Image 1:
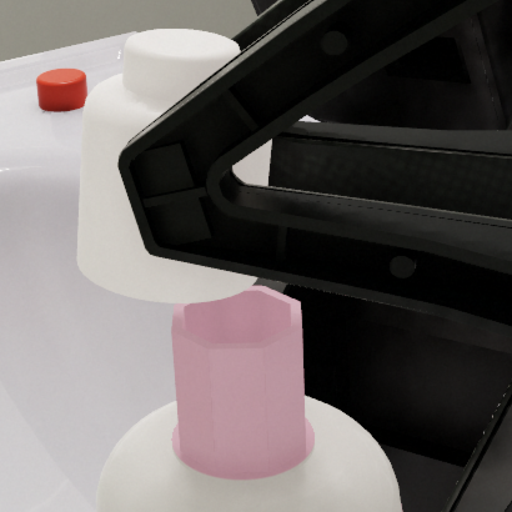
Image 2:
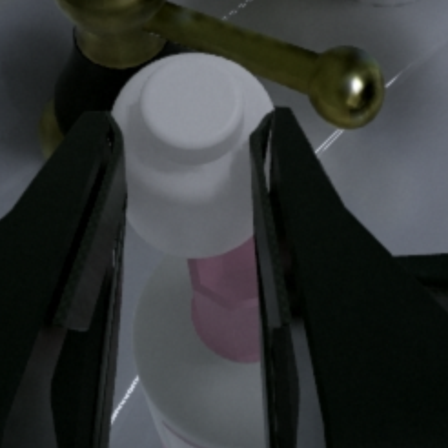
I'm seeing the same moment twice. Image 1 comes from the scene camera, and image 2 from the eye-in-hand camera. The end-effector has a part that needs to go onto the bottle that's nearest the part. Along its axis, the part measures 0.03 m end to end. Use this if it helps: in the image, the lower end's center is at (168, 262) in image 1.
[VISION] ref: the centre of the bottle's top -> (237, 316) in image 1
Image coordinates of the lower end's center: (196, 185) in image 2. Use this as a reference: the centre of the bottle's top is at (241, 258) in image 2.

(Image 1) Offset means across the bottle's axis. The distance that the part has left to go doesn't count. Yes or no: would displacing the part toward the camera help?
No

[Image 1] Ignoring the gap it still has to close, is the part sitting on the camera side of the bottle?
Yes

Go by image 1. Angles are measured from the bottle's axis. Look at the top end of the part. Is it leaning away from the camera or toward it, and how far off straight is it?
Away from the camera, 3 degrees

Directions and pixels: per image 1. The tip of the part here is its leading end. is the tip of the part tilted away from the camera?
no

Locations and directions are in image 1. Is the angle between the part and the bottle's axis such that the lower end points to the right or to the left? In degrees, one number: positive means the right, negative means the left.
-7

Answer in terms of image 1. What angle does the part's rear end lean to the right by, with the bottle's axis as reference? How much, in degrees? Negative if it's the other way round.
+7

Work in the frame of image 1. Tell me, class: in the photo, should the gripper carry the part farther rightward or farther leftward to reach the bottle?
It should carry it farther rightward.

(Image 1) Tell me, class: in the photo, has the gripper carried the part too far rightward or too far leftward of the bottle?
It has carried it too far leftward.
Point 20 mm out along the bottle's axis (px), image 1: (230, 180)
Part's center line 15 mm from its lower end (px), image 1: (175, 153)
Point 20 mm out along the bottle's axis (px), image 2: (232, 197)
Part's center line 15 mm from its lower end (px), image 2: (194, 145)
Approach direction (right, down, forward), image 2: [0.04, 0.51, 0.86]
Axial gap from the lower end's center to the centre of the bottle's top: 11 mm
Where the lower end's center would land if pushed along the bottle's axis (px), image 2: (203, 218)
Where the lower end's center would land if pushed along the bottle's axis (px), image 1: (173, 335)
